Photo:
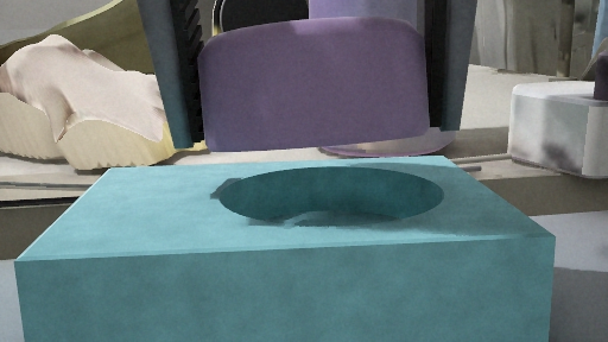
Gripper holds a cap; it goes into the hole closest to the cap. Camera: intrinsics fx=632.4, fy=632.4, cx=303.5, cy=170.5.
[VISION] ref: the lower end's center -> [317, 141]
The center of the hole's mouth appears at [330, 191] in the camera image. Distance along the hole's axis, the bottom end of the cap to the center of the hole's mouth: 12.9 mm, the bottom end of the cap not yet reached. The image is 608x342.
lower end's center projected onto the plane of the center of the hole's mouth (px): [318, 190]
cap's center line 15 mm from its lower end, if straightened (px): [316, 82]
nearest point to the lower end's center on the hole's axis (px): [330, 141]
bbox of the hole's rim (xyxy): [218, 166, 443, 226]
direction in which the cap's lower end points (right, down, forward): [0.08, 0.99, 0.09]
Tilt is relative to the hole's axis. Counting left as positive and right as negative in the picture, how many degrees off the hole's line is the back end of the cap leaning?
4°
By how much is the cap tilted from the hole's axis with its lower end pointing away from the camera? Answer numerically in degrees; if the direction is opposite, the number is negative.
-8
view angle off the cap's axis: 88°
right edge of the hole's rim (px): [442, 189]
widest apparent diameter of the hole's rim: 225 px
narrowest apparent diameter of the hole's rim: 59 px
